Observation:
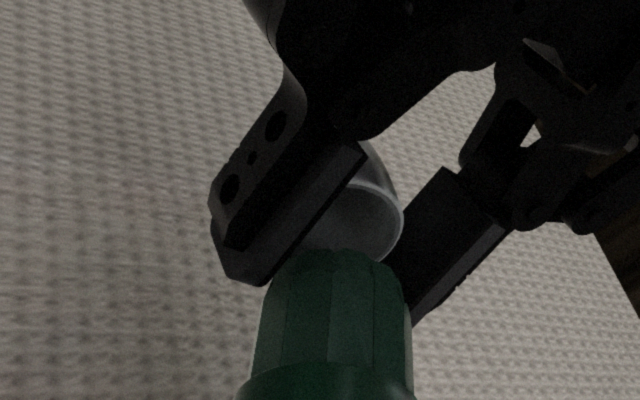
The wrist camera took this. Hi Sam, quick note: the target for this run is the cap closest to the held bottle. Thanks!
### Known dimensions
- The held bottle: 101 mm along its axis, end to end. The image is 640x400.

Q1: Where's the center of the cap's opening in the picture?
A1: [324, 238]
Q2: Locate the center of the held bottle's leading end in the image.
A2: [336, 292]
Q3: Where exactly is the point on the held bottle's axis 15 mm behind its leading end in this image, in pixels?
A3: [332, 347]
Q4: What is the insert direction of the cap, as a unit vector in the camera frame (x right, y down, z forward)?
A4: [-0.20, -0.73, 0.66]
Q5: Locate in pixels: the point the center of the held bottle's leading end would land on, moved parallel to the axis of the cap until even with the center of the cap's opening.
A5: [324, 247]
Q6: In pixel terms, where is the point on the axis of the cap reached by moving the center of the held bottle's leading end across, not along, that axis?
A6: [336, 283]
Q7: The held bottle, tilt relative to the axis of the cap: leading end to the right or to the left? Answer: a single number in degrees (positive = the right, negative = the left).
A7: 14
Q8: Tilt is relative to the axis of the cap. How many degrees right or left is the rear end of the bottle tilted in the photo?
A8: 14° left.
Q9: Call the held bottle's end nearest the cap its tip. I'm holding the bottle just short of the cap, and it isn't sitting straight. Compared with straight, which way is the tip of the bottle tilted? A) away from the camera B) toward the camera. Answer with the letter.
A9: A
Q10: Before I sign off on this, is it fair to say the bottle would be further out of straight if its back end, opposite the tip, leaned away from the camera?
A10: No
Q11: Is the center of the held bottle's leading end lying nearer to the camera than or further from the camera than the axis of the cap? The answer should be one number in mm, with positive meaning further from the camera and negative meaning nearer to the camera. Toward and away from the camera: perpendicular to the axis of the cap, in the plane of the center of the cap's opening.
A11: 3.3
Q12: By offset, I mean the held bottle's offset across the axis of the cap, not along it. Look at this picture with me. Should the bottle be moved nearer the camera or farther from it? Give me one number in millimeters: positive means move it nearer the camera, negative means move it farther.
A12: +3.3 mm
